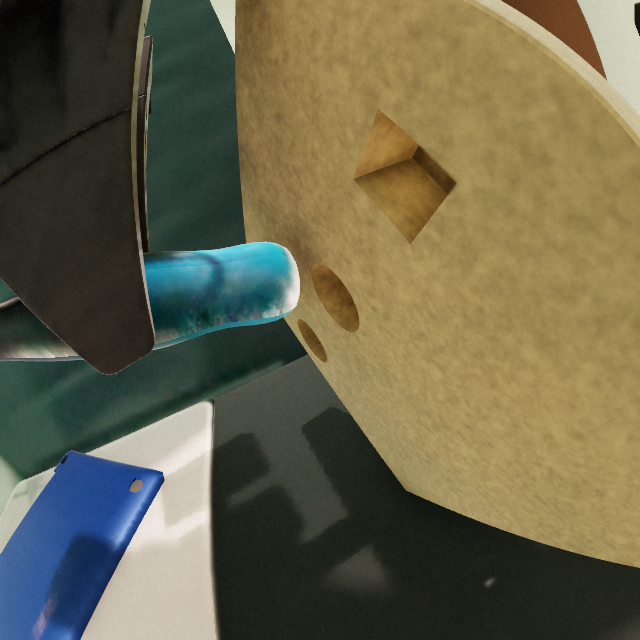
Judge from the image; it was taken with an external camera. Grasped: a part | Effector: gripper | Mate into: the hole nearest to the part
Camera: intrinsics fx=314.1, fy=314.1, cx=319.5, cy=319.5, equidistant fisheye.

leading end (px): [290, 278]
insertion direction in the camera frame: [0.81, -0.51, 0.30]
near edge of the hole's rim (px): [349, 292]
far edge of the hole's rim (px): [321, 303]
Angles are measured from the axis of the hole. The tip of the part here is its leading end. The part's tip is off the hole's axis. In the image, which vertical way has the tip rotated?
Down
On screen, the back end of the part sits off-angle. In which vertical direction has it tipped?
Up
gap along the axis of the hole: 6.5 mm
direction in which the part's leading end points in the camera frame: [0.88, -0.18, 0.44]
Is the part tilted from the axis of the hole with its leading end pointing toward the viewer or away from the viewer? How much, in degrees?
away, 9°
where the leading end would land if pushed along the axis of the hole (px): [314, 265]
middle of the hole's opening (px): [334, 298]
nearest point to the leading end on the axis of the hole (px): [310, 313]
